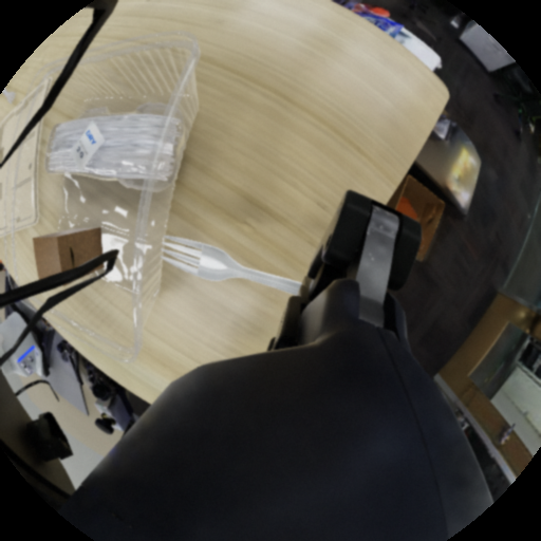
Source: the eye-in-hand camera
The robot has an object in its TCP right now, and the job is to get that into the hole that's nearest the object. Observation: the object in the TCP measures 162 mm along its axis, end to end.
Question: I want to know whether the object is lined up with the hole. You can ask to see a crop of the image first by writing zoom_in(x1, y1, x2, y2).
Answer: zoom_in(20, 140, 290, 410)
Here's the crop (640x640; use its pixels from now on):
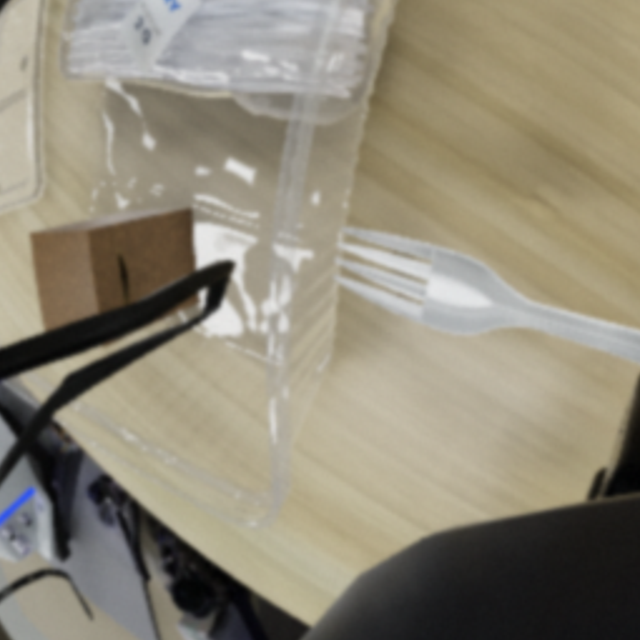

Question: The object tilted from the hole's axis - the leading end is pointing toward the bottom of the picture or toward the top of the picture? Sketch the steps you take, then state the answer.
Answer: Leading end at (335, 252)
50 mm back along its center line: (468, 296)
If it were straight, that would be at (477, 257)
The difference has a component of 39.9 px toward the bottom of the picture
At about 3.18 px/mm, that's 39.9 / 3.18 = 12.5 mm
Its rear end leans asin(12.5 / 50) = 14° that way, so its leading end points toward the top of the picture
So: up

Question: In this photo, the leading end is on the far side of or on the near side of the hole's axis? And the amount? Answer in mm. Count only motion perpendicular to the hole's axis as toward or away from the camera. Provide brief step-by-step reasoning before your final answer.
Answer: Leading end at (335, 252), hole at (125, 282)
Gap along the axis ≈ 123.8 mm
Pushed straight in, it lands at (111, 249)
Its miss has a component of 15.5 px to the near side
Scale that way ≈ 1.53 px/mm
Offset = 15.5 / 1.53 = 10.1 mm
So: near side, 10.1 mm

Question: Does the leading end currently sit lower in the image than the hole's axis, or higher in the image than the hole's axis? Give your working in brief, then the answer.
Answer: Leading end at (335, 252), hole at (125, 282)
Gap along the axis ≈ 123.8 mm
Pushed straight in, it lands at (111, 249)
Its miss has a component of 32.5 px toward the top of the picture
Scale that way ≈ 2.25 px/mm
Offset = 32.5 / 2.25 = 14.4 mm
So: higher

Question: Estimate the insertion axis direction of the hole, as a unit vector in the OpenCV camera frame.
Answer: [-1.00, -0.06, -0.01]

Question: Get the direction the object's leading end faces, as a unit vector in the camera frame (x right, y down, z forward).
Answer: [-0.95, -0.31, 0.00]
